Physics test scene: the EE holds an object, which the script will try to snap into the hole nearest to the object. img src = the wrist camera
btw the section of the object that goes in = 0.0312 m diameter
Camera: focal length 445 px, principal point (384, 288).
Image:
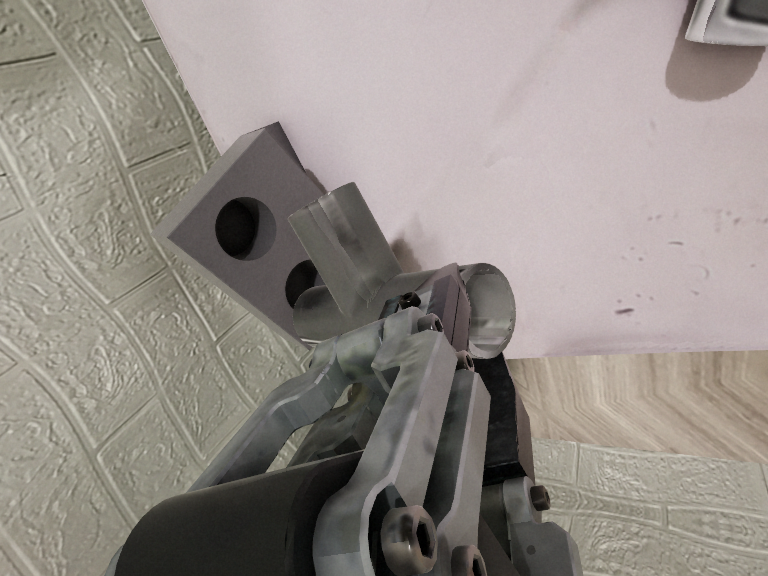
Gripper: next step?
Swing the object's rear end 10.7° down in the image and 4.3° away from the camera, pivoting on its leading end. Shift the object 0.0137 m up in the image and 0.0095 m away from the camera. Then guide it straight in.
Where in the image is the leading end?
(319, 316)
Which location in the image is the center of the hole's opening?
(310, 287)
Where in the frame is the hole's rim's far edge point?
(333, 294)
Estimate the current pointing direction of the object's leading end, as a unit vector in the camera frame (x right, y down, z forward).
[-0.62, 0.07, 0.78]
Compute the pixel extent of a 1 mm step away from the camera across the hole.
1.5
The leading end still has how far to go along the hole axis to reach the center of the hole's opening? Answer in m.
0.0321 m
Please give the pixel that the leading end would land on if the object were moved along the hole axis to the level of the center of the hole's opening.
(289, 306)
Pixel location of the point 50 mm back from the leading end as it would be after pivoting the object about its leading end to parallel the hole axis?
(382, 337)
